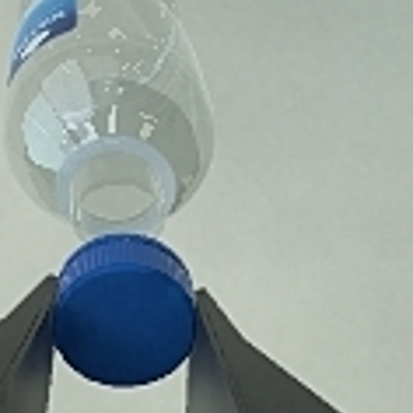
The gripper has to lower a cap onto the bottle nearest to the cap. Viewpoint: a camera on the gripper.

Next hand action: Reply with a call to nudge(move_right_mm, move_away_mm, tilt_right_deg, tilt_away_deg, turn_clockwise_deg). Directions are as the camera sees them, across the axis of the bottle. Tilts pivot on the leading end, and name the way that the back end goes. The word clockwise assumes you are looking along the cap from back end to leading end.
nudge(0.1, 2.2, 2, 12, 0)
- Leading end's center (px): [125, 295]
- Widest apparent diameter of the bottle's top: 95 px
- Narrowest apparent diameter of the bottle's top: 77 px
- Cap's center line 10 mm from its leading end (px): [125, 318]
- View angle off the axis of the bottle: 35°
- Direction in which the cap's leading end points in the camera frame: [-0.11, -0.53, 0.84]
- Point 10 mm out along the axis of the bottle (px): [121, 242]
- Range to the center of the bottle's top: 18.9 cm
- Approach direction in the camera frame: [-0.15, -0.69, 0.71]
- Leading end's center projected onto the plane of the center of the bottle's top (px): [118, 211]
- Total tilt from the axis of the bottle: 13°
